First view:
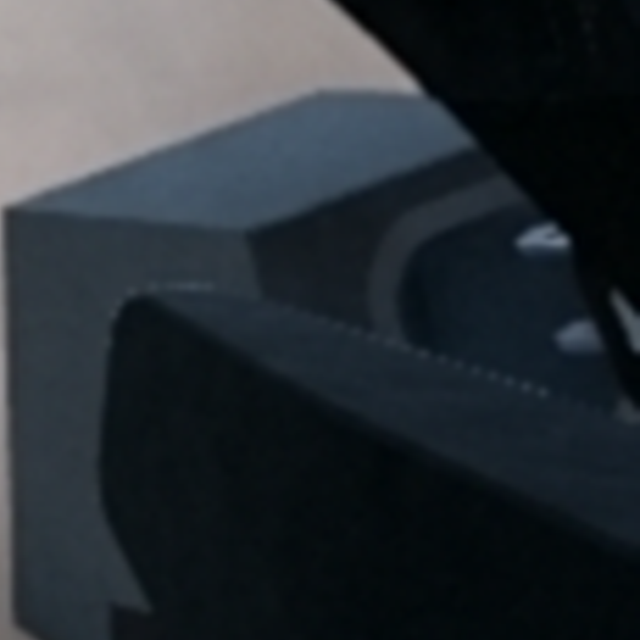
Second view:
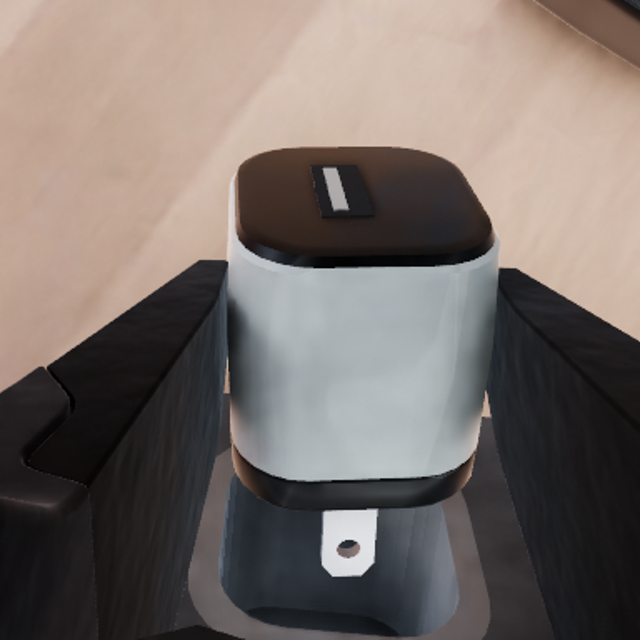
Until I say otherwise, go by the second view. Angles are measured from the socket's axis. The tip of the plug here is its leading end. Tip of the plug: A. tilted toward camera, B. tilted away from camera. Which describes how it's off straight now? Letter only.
B
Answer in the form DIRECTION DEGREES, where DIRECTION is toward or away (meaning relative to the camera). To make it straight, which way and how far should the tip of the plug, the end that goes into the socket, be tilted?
toward 5
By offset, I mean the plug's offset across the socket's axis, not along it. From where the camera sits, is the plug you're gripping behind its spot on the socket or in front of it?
In front
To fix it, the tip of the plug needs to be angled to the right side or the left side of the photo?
It needs to be angled to the left side.
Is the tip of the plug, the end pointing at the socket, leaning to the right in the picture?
Yes
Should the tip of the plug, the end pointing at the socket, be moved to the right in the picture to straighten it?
No
